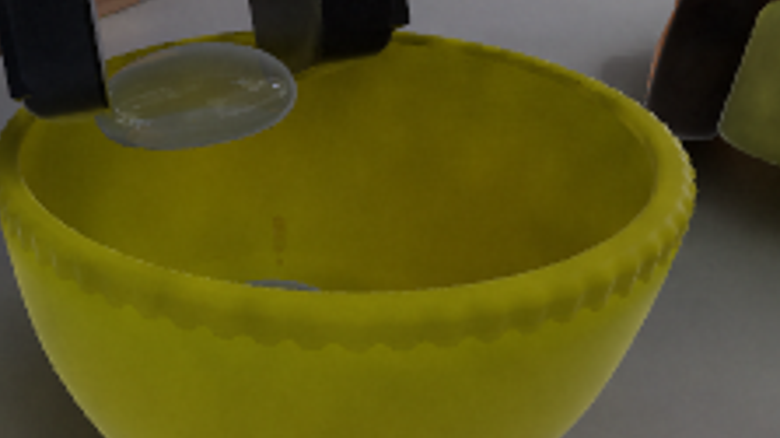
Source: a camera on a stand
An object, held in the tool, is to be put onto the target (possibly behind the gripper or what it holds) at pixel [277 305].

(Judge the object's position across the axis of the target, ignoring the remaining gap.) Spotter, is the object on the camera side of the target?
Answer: Yes
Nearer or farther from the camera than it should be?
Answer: nearer
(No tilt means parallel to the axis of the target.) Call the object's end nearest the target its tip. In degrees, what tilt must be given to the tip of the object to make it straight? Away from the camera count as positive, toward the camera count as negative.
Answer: +10°
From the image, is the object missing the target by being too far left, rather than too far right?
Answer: Yes
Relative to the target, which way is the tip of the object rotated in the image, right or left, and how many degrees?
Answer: Right, 6 degrees
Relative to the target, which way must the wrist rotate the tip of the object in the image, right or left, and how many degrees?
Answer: Left, 6 degrees
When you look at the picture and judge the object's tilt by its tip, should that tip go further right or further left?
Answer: The tip should go further left.
